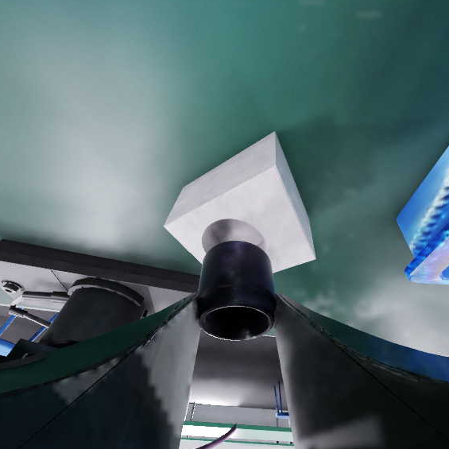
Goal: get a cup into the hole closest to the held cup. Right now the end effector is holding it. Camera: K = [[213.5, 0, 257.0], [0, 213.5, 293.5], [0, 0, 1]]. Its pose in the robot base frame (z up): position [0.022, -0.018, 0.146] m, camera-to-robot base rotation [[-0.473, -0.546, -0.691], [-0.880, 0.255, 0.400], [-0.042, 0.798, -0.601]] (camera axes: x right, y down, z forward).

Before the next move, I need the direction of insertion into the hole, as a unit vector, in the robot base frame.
[0.00, 0.00, -1.00]

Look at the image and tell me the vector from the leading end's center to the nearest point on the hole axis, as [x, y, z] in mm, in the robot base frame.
[-0.9, 5.2, 0.0]

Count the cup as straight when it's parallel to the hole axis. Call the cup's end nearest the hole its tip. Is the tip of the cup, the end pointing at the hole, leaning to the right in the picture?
No

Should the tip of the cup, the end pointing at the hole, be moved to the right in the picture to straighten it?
Yes

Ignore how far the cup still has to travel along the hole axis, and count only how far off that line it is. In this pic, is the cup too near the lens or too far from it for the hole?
Too near

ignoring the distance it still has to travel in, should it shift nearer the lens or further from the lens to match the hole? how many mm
further from the lens, 4 mm
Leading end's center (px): [237, 267]
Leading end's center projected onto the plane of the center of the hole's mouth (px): [240, 243]
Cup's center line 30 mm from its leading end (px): [237, 313]
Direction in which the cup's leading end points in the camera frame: [-0.06, -0.80, 0.60]
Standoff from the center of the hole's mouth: 20 mm
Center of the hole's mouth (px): [234, 247]

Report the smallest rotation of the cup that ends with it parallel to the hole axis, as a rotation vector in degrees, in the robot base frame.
[-5, 3, 0]

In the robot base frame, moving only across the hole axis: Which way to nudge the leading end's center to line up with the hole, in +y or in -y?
+y
